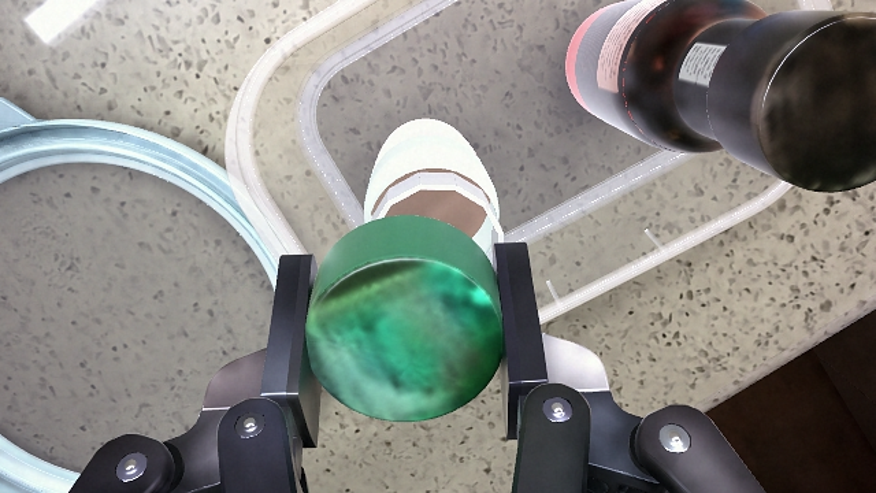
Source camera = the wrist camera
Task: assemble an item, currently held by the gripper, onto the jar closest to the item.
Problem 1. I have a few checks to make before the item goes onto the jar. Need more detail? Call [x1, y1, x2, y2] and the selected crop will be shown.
[300, 170, 590, 460]
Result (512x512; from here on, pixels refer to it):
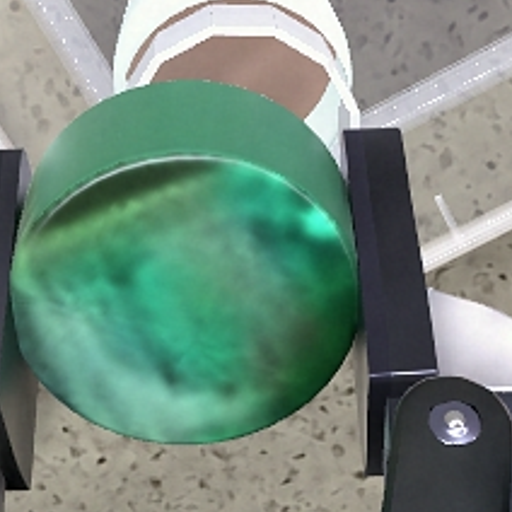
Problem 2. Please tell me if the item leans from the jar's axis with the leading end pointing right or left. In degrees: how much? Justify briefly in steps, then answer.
Leading end at x=188, y=227
10 mm back along its center line: x=187, y=273
If it were straight, that would be at x=187, y=260
The difference has a component of 1.3 px left
At about 8.42 px/mm, that's 1.3 / 8.42 = 0.2 mm
Its tail end leans asin(0.2 / 10) = 1° that way, so its leading end points right
Final answer: 1° right
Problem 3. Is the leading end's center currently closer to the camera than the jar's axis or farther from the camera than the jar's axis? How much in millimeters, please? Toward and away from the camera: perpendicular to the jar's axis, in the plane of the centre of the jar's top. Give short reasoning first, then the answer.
Leading end at x=188, y=227, jar at x=240, y=141
Gap along the axis ≈ 28.9 mm
Pushed straight on, it lands at x=190, y=153
Its miss has a component of 9.6 px farther from the camera
Scale that way ≈ 6.37 px/mm
Offset = 9.6 / 6.37 = 1.5 mm
Final answer: 1.5 mm farther
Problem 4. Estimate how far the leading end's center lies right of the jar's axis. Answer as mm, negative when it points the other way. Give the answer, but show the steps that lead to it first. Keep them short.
Leading end at x=188, y=227, jar at x=240, y=141
Gap along the axis ≈ 28.9 mm
Pushed straight on, it lands at x=190, y=153
Its miss has a component of 50.9 px left
Scale that way ≈ 6.73 px/mm
Offset = 50.9 / 6.73 = 7.6 mm
Final answer: -7.6
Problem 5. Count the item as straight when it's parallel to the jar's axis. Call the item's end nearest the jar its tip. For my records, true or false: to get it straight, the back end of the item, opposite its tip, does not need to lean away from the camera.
True
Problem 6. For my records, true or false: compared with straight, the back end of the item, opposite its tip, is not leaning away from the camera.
False
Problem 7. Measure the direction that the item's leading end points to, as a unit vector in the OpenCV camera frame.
[-0.02, -0.48, 0.88]
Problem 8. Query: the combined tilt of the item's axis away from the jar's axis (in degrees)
11
